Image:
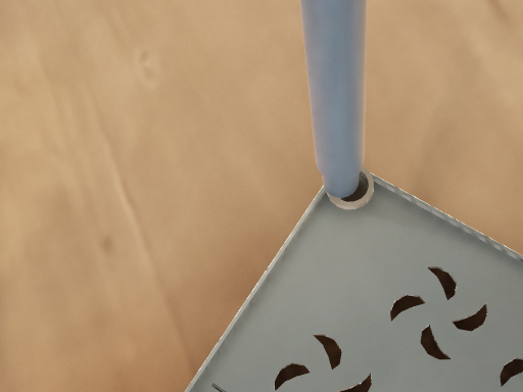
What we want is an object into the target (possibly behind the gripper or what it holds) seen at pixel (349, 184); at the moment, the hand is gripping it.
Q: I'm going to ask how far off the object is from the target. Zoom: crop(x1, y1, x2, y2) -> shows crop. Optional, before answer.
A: crop(280, 120, 390, 230)
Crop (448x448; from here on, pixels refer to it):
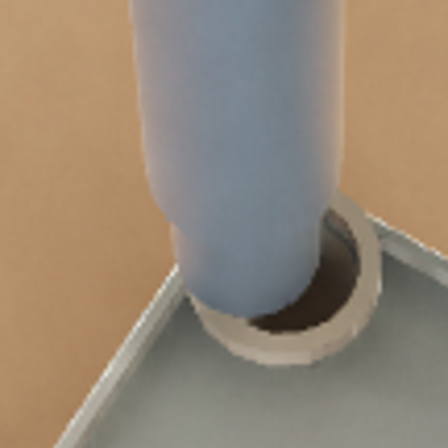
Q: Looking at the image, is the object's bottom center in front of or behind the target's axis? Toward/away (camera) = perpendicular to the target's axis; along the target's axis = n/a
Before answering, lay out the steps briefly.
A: Bottom at (247, 248), target at (283, 262)
Gap along the axis ≈ 0.5 mm
Pushed straight in, it lands at (247, 251)
Its miss has a component of 13.3 px away from the viewer
Scale that way ≈ 10.86 px/mm
Offset = 13.3 / 10.86 = 1.2 mm
So: behind
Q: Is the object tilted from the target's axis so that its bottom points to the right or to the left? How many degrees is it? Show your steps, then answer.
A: Bottom at (247, 248)
30 mm back along its center line: (241, 95)
If it were straight, that would be at (237, 97)
The difference has a component of 3.8 px to the right
At about 12.85 px/mm, that's 3.8 / 12.85 = 0.3 mm
Its tail end leans asin(0.3 / 30) = 1° that way, so its bottom points to the left
So: 1 degree left
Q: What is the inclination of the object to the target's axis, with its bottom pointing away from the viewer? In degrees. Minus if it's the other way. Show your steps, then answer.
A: If it were straight, the object would be seen about 23° from end-on
It's seen about 23° from end-on
Its tail end leans 23 - 23 = 0°
So: 0
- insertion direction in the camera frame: [0.11, 0.37, 0.92]
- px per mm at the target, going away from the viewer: 10.9
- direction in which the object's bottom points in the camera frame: [0.10, 0.38, 0.92]
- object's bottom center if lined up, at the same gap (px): (283, 260)
